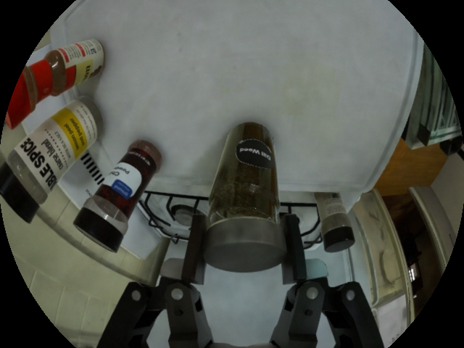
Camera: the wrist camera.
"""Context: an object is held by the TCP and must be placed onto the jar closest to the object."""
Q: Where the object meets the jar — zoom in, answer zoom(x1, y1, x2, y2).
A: zoom(160, 150, 320, 310)
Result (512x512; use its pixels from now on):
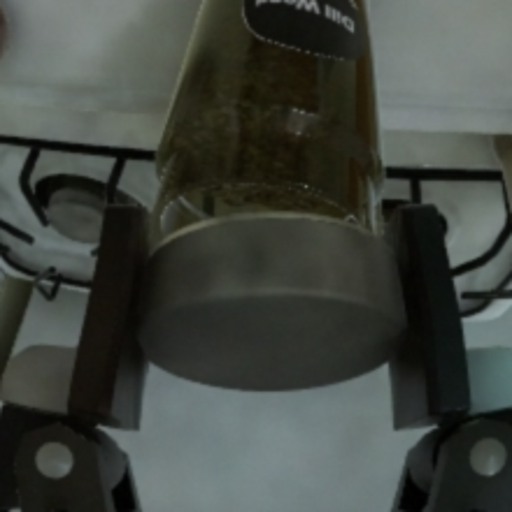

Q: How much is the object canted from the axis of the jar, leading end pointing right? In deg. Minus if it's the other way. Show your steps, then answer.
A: Leading end at (270, 285)
10 mm back along its center line: (270, 335)
If it were straight, that would be at (264, 337)
The difference has a component of 5.9 px right
At about 6.02 px/mm, that's 5.9 / 6.02 = 1.0 mm
Its tail end leans asin(1.0 / 10) = 6° that way, so its leading end points left
So: -6

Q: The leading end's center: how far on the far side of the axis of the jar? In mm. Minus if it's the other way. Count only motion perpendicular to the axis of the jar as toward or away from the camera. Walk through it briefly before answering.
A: Leading end at (270, 285), jar at (261, 243)
Gap along the axis ≈ 5.6 mm
Pushed straight on, it lands at (273, 257)
Its miss has a component of 13.2 px away from the camera
Scale that way ≈ 2.53 px/mm
Offset = 13.2 / 2.53 = 5.2 mm
So: 5.2

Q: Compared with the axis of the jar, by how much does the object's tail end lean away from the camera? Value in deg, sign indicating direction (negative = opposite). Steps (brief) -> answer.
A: Leading end at (270, 285)
10 mm back along its center line: (270, 335)
If it were straight, that would be at (264, 337)
The difference has a component of 1.7 px toward the camera
At about 1.76 px/mm, that's 1.7 / 1.76 = 1.0 mm
Its tail end leans asin(1.0 / 10) = 6° that way, so its leading end points away from the camera
So: -6

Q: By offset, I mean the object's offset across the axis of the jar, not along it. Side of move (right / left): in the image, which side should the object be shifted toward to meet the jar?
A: Left
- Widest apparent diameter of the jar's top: 225 px
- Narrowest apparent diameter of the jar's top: 106 px
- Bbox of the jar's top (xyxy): [150, 179, 374, 287]
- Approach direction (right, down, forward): [0.14, -0.68, 0.72]
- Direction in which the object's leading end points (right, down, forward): [0.04, -0.62, 0.79]
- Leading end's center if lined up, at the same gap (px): (257, 271)
